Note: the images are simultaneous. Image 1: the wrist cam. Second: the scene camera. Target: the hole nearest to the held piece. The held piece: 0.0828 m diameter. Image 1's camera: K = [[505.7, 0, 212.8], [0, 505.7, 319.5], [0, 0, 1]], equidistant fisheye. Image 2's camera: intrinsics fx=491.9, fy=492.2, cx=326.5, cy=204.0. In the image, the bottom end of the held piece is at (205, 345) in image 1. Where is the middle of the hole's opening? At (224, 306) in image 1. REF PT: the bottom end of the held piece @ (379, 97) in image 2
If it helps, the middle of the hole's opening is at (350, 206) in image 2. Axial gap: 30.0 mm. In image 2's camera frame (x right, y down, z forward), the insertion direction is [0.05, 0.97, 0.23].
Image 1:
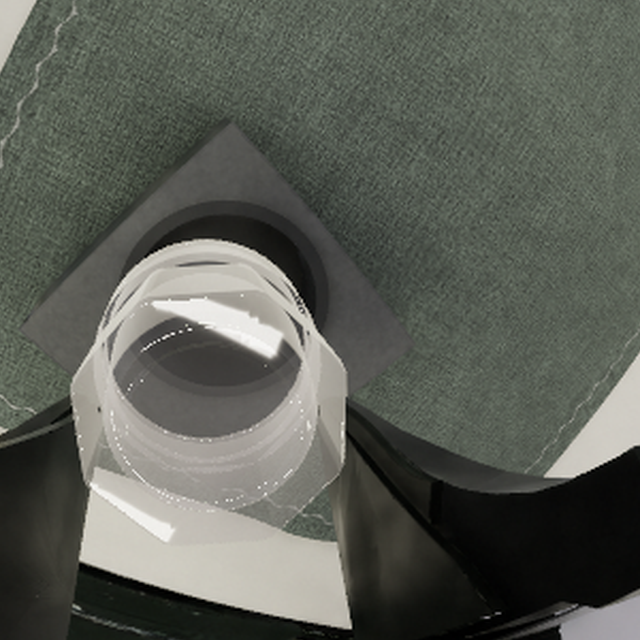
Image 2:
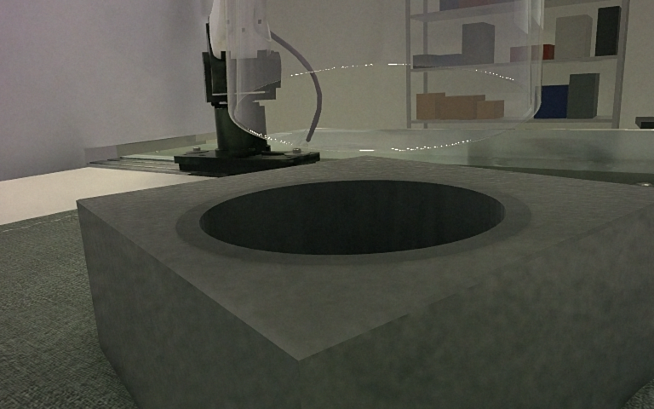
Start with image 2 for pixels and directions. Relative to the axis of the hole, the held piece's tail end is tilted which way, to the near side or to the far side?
Near side
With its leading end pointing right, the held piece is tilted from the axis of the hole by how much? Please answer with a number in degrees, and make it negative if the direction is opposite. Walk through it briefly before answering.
Leading end at (379, 97)
20 mm back along its center line: (378, 21)
If it were straight, that would be at (377, 21)
The difference has a component of 0.6 px right
At about 3.82 px/mm, that's 0.6 / 3.82 = 0.2 mm
Its tail end leans asin(0.2 / 20) = 1° that way, so its leading end points left
Answer: -1
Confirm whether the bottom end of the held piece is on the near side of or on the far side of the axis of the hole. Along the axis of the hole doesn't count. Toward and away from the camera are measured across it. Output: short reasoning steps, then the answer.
Image 2: leading end at (379, 97), hole at (350, 206)
Image 1: leading end at (205, 345), hole at (224, 306)
Let g be the gap along the axis, d the offset away from image 2's camera, and s the offset to the right in image 2
s ≈ 9.1 mm
In image 2 it looks 30.0 mm out along the axis: 0.97 g + 0.23 d - 0.01 s = 30.0
In image 1 it looks 13.9 mm out along the axis: 0.39 g + 0.91 d - 0.12 s = 13.9
Solving: g = 30.2 mm, d = 3.5 mm
Answer: Far side
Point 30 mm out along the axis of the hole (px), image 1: (229, 336)
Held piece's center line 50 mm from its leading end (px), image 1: (208, 381)
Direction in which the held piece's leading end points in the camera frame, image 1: [-0.03, -0.17, 0.99]
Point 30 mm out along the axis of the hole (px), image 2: (346, 99)
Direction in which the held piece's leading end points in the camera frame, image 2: [0.05, 0.88, 0.46]
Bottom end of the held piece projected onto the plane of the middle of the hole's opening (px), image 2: (381, 203)
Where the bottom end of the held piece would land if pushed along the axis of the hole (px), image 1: (204, 314)
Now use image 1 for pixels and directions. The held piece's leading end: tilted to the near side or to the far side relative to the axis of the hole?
Far side
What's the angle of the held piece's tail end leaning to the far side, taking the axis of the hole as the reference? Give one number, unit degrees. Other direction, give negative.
-15
